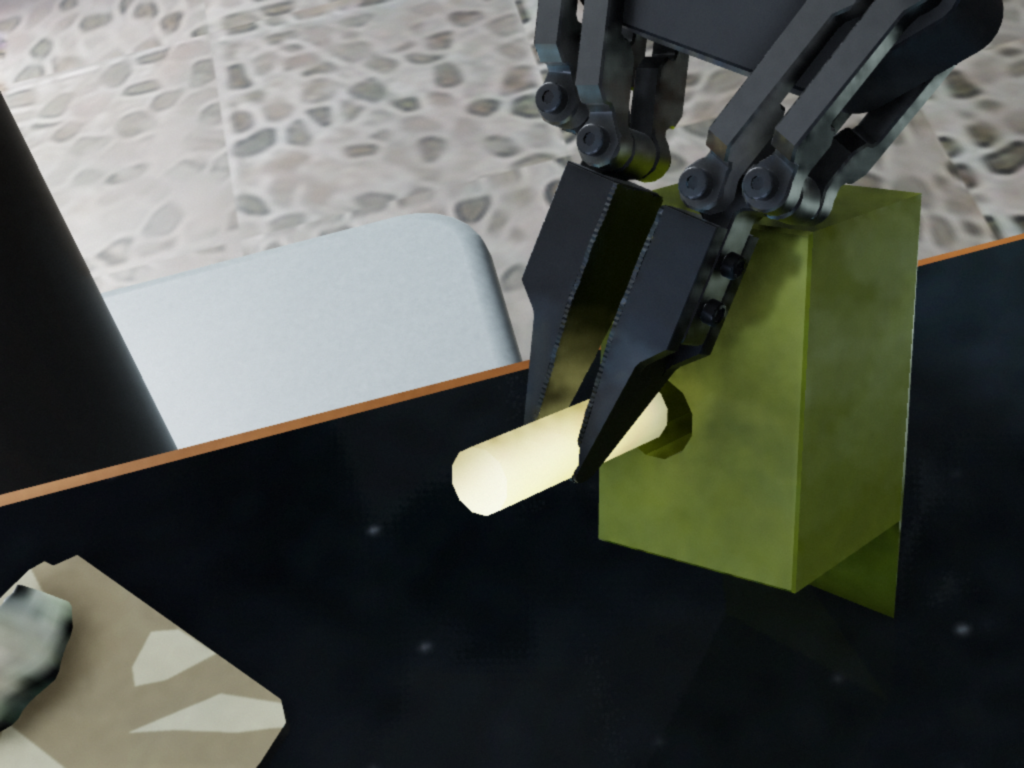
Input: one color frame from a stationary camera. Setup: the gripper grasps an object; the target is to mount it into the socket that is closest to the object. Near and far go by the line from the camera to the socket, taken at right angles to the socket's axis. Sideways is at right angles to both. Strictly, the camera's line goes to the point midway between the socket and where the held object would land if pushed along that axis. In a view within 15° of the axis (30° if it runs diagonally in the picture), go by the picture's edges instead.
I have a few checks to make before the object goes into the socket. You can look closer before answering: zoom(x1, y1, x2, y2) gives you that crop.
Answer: zoom(480, 320, 700, 540)
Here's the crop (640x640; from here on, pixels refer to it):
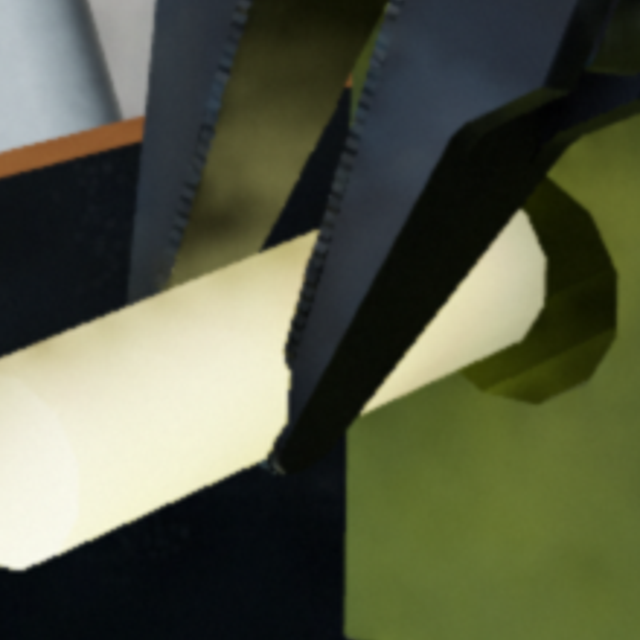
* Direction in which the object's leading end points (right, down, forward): [0.60, -0.22, 0.77]
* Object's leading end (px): (468, 265)
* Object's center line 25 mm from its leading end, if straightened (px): (280, 350)
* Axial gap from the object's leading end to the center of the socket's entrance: 6.8 mm
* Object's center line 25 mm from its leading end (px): (280, 346)

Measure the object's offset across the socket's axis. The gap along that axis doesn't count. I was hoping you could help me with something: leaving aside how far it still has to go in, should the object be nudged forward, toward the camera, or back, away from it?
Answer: back

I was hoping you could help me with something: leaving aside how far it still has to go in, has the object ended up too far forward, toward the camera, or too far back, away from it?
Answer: forward
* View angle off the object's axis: 36°

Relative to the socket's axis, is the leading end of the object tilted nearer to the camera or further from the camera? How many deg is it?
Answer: 0°
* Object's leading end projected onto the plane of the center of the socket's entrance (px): (516, 243)
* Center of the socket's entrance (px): (512, 283)
